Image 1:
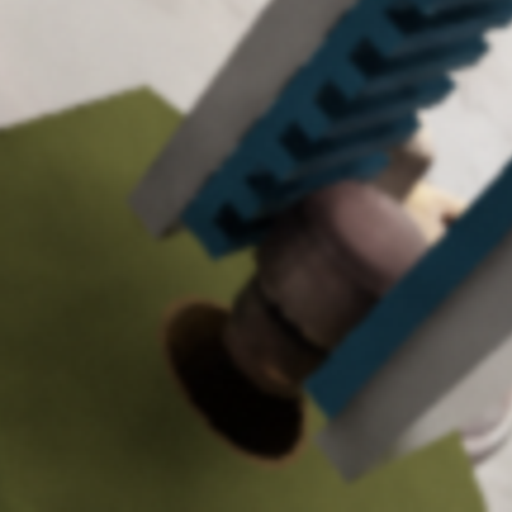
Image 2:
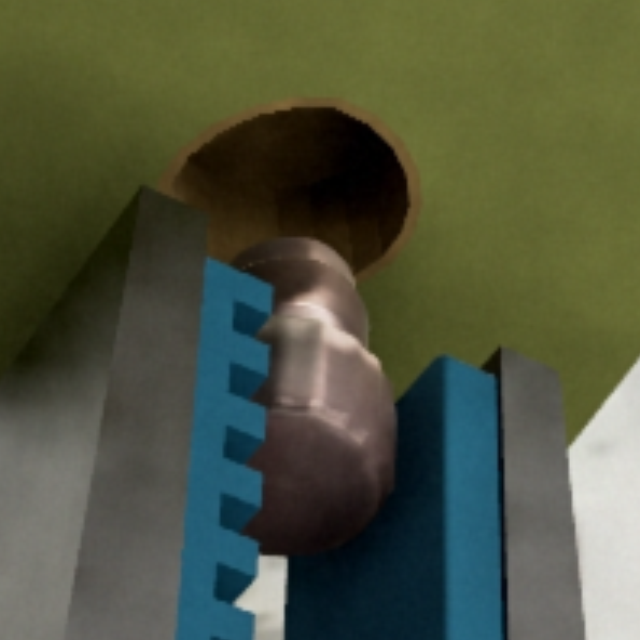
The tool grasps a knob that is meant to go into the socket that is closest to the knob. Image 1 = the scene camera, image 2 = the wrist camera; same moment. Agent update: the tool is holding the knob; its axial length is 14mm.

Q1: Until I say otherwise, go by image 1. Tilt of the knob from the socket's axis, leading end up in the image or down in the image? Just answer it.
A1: down
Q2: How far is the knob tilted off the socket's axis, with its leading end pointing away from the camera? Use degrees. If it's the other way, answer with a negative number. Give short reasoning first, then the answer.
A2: Leading end at (266, 355)
10 mm back along its center line: (345, 268)
If it were straight, that would be at (359, 278)
The difference has a component of 3.7 px towards the camera
At about 7.36 px/mm, that's 3.7 / 7.36 = 0.5 mm
Its rear end leans asin(0.5 / 10) = 3° that way, so its leading end points away from the camera
Answer: 3
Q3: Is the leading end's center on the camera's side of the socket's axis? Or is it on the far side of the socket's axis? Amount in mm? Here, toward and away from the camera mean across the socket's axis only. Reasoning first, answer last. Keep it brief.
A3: Image 1: leading end at (266, 355), socket at (237, 377)
Image 2: leading end at (289, 284), socket at (291, 201)
Let g be the gap along the axis, d the offset away from image 1's camera, and s the offset downward in image 1
s ≈ 0.1 mm
In image 1 it looks 2.6 mm out along the axis: 0.83 g + 0.56 d = 2.6
In image 2 it looks 4.2 mm out along the axis: 0.68 g - 0.67 d + 0.31 s = 4.2
Solving: g = 4.4 mm, d = -1.8 mm
Answer: camera's side, 1.8 mm
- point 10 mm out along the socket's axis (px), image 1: (327, 302)
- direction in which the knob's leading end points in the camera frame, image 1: [-0.48, 0.72, 0.50]
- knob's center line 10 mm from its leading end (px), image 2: (282, 427)
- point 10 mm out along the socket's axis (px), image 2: (309, 337)
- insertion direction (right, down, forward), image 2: [-0.13, -0.73, 0.67]
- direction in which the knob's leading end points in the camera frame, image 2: [-0.01, -0.74, 0.67]
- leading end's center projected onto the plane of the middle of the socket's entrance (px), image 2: (281, 227)
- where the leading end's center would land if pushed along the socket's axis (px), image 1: (227, 388)
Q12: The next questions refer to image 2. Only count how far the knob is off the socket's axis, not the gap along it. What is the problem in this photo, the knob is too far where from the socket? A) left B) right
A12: A
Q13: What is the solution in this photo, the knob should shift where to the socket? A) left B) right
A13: B
